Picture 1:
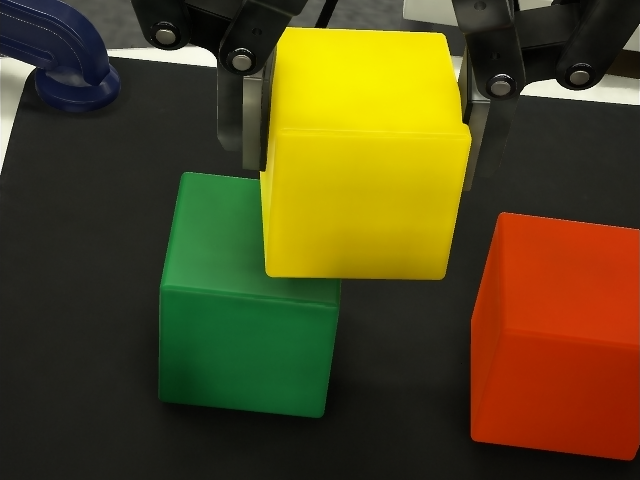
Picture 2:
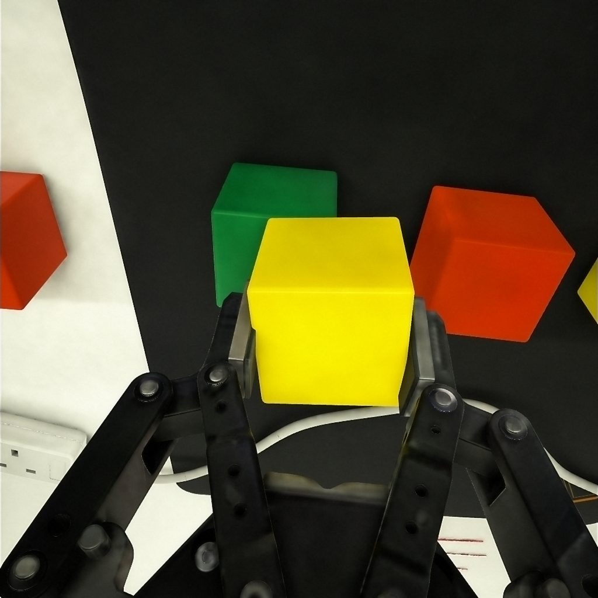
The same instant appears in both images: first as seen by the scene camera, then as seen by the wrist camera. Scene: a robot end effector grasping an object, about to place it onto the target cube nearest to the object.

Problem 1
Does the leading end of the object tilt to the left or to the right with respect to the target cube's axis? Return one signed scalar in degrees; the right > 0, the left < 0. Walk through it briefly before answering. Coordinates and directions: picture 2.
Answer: Leading end at (333, 271)
30 mm back along its center line: (331, 316)
If it were straight, that would be at (332, 320)
The difference has a component of 1.3 px to the left
At about 2.81 px/mm, that's 1.3 / 2.81 = 0.5 mm
Its tail end leans asin(0.5 / 30) = 1° that way, so its leading end points to the right
Answer: 1
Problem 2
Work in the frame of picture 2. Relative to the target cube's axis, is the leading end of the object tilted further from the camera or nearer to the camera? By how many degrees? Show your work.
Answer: Leading end at (333, 271)
30 mm back along its center line: (331, 316)
If it were straight, that would be at (332, 320)
The difference has a component of 3.4 px nearer to the camera
At about 2.13 px/mm, that's 3.4 / 2.13 = 1.6 mm
Its tail end leans asin(1.6 / 30) = 3° that way, so its leading end points further from the camera
Answer: Further, 3°
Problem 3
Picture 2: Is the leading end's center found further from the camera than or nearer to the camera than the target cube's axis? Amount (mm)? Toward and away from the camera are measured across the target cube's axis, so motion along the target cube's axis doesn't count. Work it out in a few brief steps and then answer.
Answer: Picture 2: leading end at (333, 271), target cube at (271, 269)
Picture 1: leading end at (348, 222), target cube at (257, 235)
Let g be the gap along the axis, d the offset away from picture 2's camera, and s the offset to the right in picture 2
s ≈ 25.4 mm
In picture 2 it looks -3.8 mm out along the axis: 0.58 g + 0.81 d - 0.09 s = -3.8
In picture 1 it looks 5.8 mm out along the axis: 0.72 g - 0.69 d - 0.03 s = 5.8
Solving: g = 4.3 mm, d = -5.0 mm
Answer: Nearer, 5.0 mm
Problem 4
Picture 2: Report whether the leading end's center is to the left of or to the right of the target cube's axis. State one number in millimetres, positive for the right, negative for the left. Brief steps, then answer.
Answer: Leading end at (333, 271), target cube at (271, 269)
Gap along the axis ≈ 4.4 mm
Pushed straight on, it lands at (333, 265)
Its miss has a component of 60.8 px to the right
Scale that way ≈ 2.39 px/mm
Offset = 60.8 / 2.39 = 25.4 mm
Answer: 25.4
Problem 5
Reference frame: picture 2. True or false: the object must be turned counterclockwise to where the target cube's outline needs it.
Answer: False
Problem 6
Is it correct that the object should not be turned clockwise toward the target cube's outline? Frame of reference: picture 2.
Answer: No
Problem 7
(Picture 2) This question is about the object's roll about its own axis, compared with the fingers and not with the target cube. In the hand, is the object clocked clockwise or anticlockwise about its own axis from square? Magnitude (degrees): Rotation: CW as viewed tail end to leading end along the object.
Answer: Anticlockwise, 7°
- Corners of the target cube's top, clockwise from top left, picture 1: (181, 168), (347, 186), (339, 307), (158, 288)
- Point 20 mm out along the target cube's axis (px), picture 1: (261, 183)
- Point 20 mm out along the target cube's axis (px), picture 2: (265, 298)
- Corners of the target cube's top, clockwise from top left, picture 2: (210, 210), (337, 222), (324, 318), (215, 308)
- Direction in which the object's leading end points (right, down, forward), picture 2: [0.08, -0.58, 0.81]
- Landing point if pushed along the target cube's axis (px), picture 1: (346, 233)
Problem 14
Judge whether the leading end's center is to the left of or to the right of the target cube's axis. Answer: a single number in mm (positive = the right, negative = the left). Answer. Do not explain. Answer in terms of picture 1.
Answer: 25.4
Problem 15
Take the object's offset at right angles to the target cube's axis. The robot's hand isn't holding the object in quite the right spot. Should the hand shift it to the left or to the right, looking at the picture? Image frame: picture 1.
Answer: It should shift it to the left.
